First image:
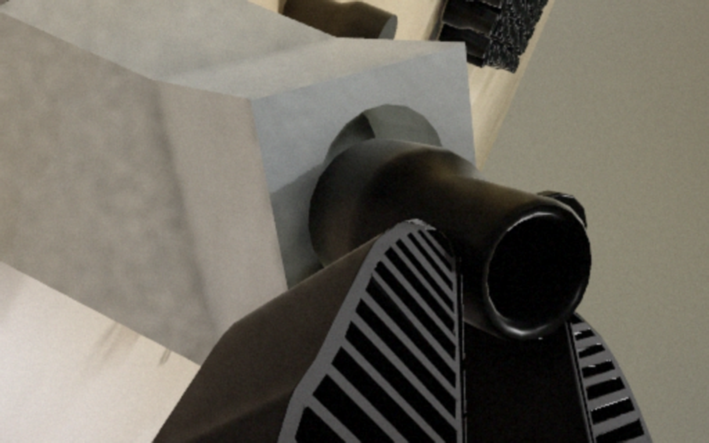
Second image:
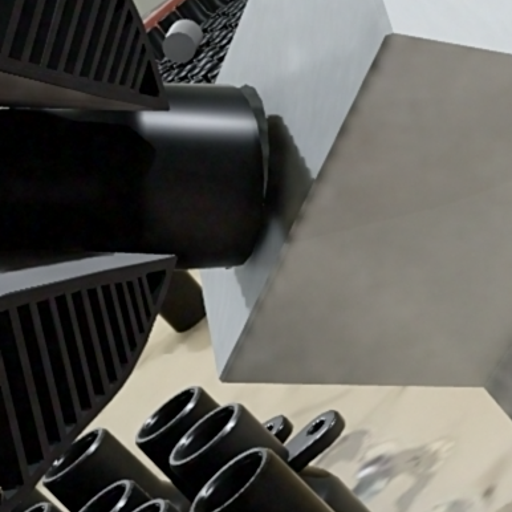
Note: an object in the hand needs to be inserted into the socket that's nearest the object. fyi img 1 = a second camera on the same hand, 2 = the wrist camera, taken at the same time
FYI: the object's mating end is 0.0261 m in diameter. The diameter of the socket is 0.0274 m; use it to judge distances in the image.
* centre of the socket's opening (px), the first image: (386, 183)
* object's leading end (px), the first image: (378, 214)
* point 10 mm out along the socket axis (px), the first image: (421, 194)
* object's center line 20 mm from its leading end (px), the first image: (443, 238)
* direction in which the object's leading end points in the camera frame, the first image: [-0.45, -0.18, 0.87]
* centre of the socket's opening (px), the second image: (236, 176)
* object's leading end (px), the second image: (231, 176)
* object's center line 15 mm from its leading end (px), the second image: (122, 178)
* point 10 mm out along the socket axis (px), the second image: (167, 169)
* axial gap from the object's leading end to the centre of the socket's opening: 2.5 mm
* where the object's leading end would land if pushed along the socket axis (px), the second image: (248, 177)
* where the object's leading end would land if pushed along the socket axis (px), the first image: (370, 211)
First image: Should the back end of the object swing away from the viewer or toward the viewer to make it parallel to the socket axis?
away
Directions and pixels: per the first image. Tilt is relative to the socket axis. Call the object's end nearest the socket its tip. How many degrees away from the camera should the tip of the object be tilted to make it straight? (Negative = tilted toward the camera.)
-7°
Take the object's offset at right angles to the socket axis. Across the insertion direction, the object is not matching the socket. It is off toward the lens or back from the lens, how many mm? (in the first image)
Toward the lens, 1.3 mm.
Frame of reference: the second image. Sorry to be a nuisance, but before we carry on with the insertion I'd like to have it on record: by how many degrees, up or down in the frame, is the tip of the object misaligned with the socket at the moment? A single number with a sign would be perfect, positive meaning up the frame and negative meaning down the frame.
+7°
